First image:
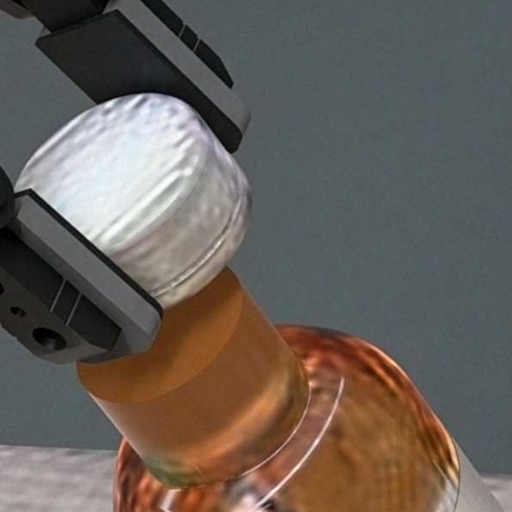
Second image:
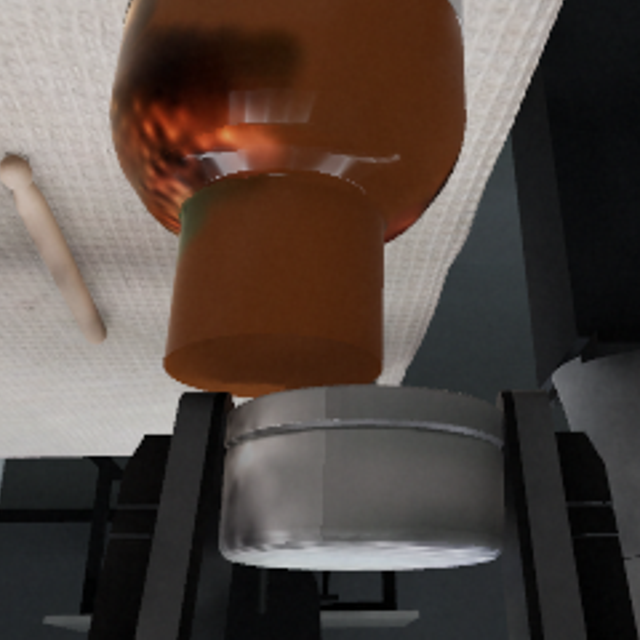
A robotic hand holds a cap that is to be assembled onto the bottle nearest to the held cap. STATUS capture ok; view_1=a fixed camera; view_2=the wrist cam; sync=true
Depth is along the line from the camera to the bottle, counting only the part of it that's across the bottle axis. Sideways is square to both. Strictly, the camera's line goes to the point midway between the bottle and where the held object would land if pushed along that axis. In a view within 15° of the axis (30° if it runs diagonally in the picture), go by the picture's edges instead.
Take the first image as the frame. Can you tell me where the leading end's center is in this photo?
[152, 238]

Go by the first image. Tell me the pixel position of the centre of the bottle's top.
[158, 329]

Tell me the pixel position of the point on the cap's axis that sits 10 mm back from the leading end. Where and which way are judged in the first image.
[126, 202]

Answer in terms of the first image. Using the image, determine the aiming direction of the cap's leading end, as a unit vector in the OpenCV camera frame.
[0.46, 0.63, 0.62]

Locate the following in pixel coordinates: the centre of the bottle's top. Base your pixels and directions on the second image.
[274, 369]

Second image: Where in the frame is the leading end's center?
[365, 419]

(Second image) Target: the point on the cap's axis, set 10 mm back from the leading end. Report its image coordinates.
[365, 490]

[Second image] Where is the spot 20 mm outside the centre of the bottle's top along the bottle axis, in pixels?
[269, 505]

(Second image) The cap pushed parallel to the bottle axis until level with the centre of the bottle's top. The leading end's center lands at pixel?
[364, 362]

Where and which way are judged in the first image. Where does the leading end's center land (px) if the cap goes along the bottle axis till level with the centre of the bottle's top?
[174, 269]

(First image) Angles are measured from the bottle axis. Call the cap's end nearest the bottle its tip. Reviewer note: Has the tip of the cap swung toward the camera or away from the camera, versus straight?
The tip has swung 2° away from the camera.

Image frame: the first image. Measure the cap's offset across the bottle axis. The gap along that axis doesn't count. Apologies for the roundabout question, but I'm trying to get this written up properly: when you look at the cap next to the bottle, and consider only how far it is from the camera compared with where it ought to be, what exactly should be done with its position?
Move it closer to the camera

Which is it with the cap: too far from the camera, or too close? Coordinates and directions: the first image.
Too far from the camera, 11.5 mm.

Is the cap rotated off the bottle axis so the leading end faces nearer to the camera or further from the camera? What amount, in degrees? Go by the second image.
Nearer, 1°
